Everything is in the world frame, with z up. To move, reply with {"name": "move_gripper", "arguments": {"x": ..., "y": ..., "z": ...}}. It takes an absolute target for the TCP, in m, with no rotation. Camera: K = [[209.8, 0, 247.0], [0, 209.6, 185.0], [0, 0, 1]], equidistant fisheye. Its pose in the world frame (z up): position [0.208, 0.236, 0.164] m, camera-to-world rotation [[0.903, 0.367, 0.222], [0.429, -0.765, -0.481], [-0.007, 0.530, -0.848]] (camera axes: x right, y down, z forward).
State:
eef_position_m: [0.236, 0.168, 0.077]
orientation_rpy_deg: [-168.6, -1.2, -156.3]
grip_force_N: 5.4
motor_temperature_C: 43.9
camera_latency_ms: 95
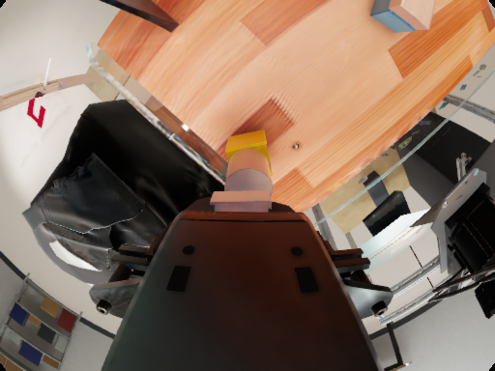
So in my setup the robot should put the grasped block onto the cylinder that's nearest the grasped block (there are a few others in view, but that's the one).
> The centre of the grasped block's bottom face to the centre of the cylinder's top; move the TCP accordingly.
{"name": "move_gripper", "arguments": {"x": 0.236, "y": 0.176, "z": 0.063}}
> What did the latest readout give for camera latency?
95 ms
